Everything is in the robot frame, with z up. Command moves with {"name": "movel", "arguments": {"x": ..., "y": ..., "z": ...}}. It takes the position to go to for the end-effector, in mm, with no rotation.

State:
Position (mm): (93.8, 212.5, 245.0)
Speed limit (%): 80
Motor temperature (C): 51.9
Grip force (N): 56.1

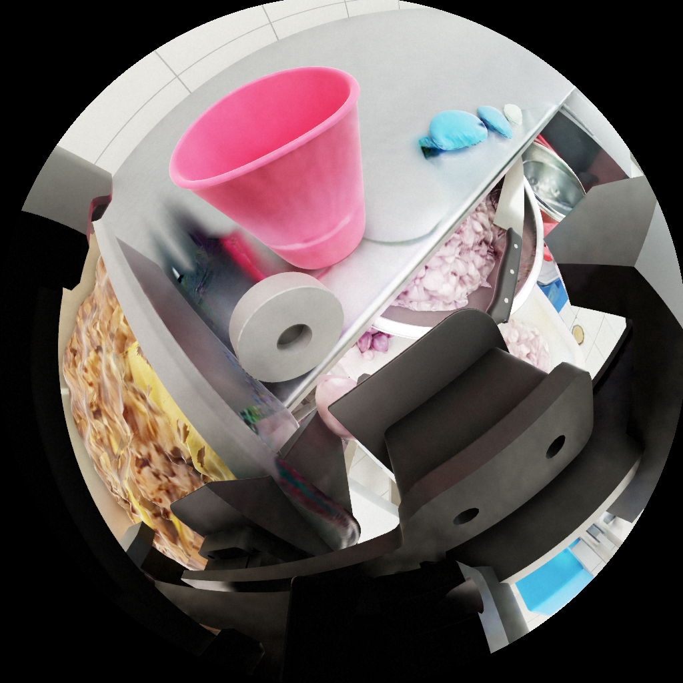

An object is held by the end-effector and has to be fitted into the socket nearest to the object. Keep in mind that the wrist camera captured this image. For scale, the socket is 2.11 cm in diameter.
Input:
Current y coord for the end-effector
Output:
212.5 mm
